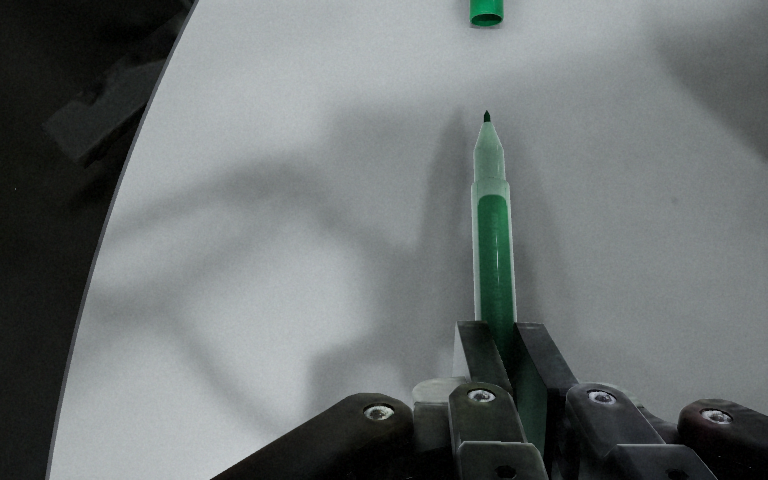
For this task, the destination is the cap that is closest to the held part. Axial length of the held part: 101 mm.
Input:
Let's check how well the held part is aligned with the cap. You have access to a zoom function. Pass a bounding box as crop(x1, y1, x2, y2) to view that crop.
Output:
crop(360, 0, 660, 300)
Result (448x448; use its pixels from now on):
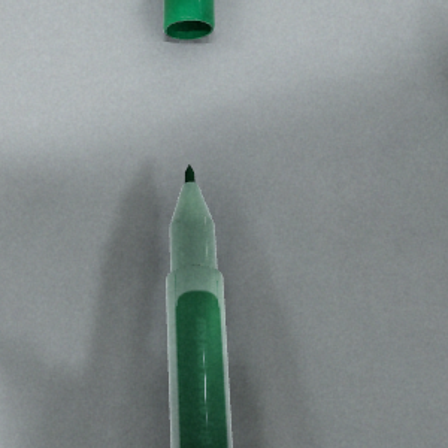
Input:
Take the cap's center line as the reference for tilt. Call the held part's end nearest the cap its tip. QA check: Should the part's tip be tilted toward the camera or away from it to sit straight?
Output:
The tip should be tilted 18° toward the camera.
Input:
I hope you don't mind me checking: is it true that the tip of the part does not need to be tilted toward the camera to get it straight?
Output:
No
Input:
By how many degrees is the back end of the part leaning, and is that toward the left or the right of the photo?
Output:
2°, toward the right.
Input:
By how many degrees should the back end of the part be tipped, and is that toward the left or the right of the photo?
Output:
2°, toward the left.
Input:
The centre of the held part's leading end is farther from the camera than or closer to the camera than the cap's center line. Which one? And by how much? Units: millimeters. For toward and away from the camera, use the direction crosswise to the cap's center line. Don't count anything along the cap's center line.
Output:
7 mm closer
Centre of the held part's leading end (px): (189, 163)
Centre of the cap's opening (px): (188, 29)
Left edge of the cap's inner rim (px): (166, 31)
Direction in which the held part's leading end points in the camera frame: [0.02, -0.91, 0.41]
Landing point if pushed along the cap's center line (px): (188, 14)
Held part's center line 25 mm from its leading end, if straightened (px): (189, 292)
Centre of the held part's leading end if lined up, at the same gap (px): (189, 174)
